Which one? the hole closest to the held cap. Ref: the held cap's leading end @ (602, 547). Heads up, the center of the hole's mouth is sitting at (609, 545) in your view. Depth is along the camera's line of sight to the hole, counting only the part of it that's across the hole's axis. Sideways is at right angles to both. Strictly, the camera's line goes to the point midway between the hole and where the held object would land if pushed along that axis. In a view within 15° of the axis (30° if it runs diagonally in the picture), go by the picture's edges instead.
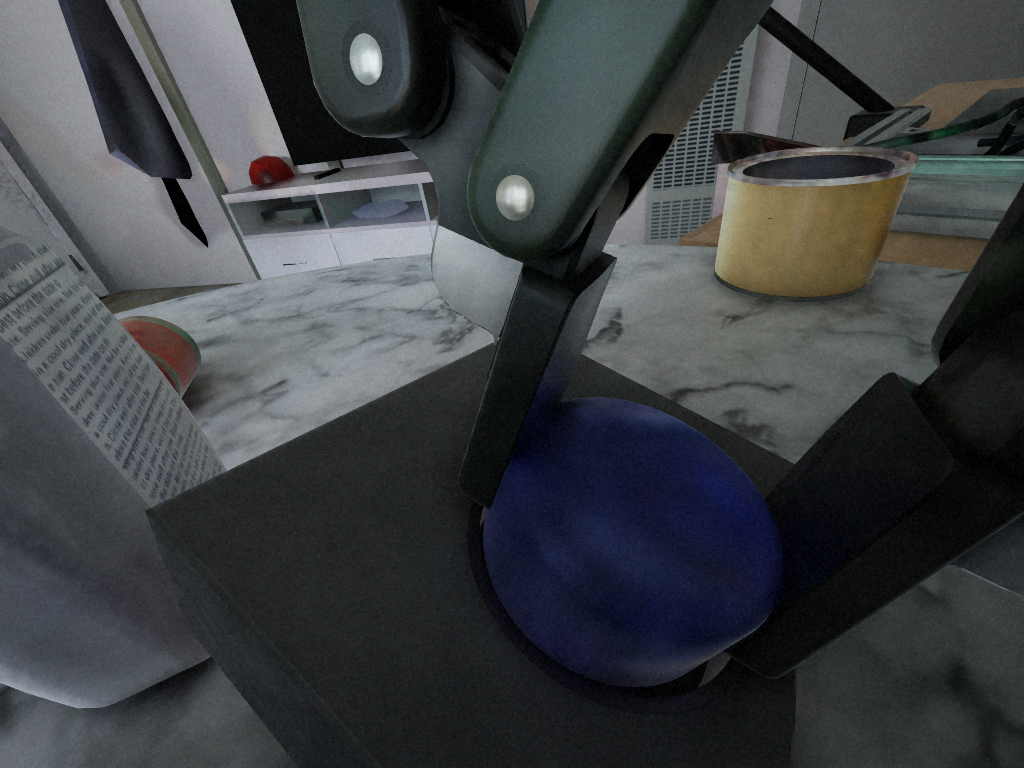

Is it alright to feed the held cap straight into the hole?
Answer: Not yet. Tilt the held cap's rear end 3 degrees left and 3 degrees farther from the camera, pivoting on its leading end. Shift the held cap 3.8 mm farther from the camera. Then guide it straight in.
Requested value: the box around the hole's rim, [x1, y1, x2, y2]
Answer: [479, 453, 740, 697]
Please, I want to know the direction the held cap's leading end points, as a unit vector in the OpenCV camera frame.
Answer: [-0.24, 0.76, 0.60]
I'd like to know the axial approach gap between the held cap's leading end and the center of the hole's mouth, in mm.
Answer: 3.0 mm
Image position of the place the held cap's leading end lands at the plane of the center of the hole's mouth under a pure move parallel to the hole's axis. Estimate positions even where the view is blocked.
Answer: (596, 558)
